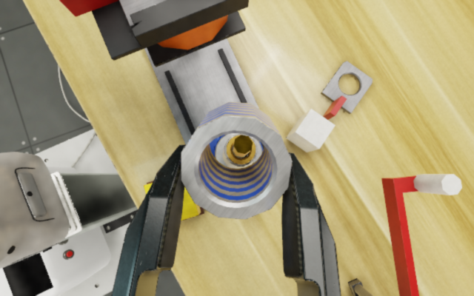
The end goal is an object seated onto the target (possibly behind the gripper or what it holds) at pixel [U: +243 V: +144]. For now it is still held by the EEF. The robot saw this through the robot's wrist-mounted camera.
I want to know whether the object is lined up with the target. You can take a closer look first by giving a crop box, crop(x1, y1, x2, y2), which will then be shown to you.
crop(180, 90, 320, 230)
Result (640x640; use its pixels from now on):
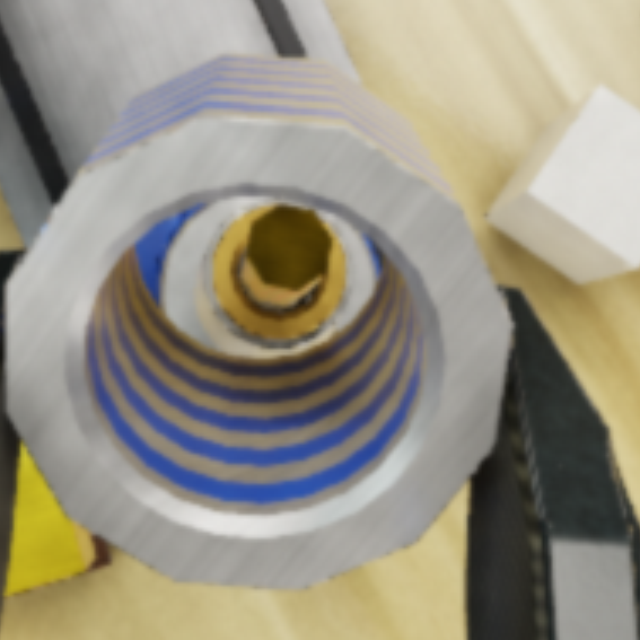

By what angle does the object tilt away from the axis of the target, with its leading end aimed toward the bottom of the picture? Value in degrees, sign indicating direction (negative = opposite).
-22.8

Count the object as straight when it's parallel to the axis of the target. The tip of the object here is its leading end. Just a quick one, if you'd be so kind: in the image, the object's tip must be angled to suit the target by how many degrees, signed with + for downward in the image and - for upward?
+22.8°

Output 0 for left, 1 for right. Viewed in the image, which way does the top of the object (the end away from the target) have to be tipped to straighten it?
1

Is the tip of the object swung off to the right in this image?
Yes.

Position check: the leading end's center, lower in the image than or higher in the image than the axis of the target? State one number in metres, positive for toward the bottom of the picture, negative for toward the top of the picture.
-0.0002
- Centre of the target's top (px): [289, 247]
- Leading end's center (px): [260, 237]
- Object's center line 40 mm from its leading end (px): [255, 353]
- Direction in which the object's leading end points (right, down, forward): [0.01, -0.30, 0.96]

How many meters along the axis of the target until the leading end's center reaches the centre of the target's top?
Can't tell exactly when looking along the axis: probably 0.0010 to 0.0170 m. A look from the side would help.
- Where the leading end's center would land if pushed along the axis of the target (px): [258, 246]
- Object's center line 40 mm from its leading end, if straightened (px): [272, 185]
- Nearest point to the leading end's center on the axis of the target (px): [293, 239]
